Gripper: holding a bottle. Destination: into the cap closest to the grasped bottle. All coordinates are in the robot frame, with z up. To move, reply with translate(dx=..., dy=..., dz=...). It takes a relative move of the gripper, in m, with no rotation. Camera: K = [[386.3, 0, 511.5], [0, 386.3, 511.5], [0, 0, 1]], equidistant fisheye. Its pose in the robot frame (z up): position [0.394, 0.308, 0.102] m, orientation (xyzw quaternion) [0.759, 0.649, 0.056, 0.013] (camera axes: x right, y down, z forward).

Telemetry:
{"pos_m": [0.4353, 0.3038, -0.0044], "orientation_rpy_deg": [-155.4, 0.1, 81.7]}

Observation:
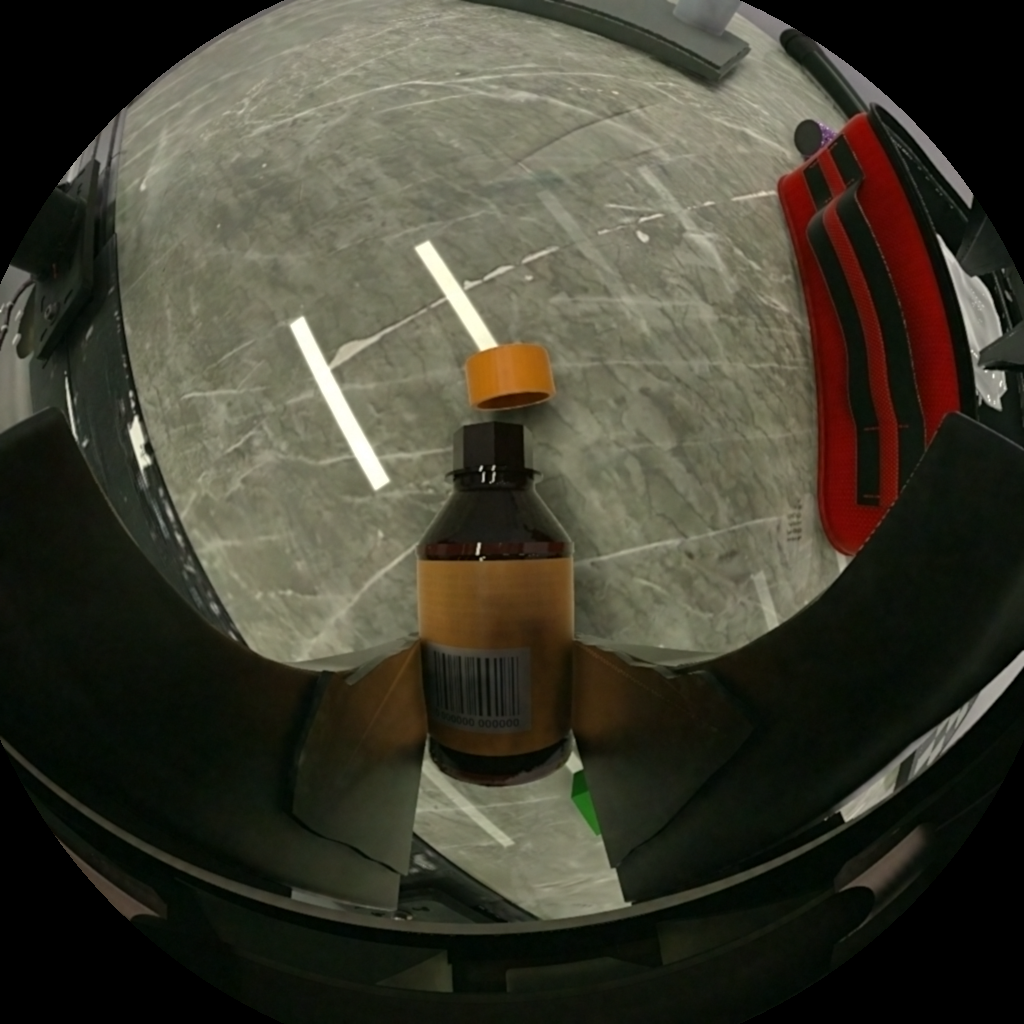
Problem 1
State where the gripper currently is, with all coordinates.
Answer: [0.4353, 0.3038, -0.0044]
